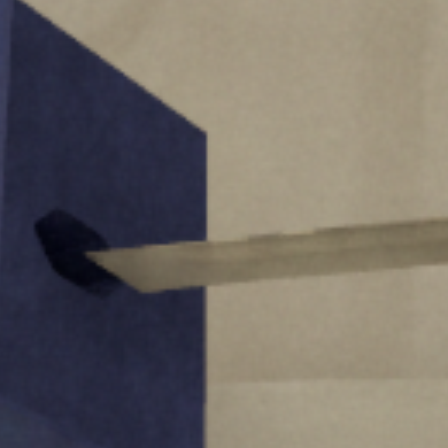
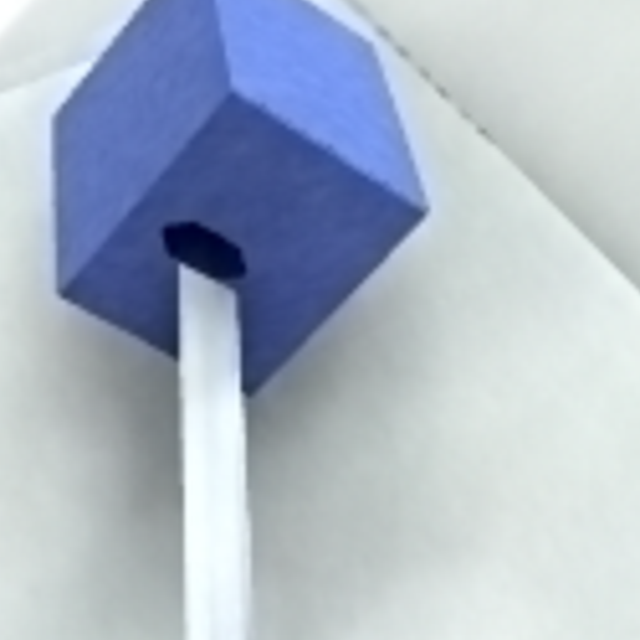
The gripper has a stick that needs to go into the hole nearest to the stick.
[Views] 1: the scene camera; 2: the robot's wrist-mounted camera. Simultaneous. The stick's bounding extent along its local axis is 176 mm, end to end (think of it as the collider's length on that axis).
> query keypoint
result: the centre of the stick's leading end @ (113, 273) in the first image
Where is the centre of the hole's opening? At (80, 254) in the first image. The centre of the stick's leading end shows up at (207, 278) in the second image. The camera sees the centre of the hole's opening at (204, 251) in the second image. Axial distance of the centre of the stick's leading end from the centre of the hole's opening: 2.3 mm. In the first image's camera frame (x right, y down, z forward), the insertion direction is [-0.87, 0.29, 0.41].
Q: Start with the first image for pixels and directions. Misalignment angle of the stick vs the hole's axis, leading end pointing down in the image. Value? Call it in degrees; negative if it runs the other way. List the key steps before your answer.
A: Leading end at (113, 273)
20 mm back along its center line: (330, 252)
If it were straight, that would be at (327, 215)
The difference has a component of 36.6 px down in the image
At about 13.02 px/mm, that's 36.6 / 13.02 = 2.8 mm
Its back end leans asin(2.8 / 20) = 8° that way, so its leading end points up in the image
Answer: -8
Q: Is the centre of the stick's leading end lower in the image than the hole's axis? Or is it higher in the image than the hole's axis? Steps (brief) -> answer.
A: Leading end at (113, 273), hole at (80, 254)
Gap along the axis ≈ 2.3 mm
Pushed straight in, it lands at (90, 279)
Its miss has a component of 27.2 px down in the image
Scale that way ≈ 12.41 px/mm
Offset = 27.2 / 12.41 = 2.2 mm
Answer: lower
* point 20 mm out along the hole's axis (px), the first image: (291, 195)
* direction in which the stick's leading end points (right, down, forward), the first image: [-0.88, 0.15, 0.45]
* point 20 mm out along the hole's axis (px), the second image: (219, 360)
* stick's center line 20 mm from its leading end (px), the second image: (212, 407)
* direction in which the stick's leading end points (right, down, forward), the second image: [0.01, -0.72, 0.70]
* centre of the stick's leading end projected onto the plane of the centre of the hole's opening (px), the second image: (206, 266)
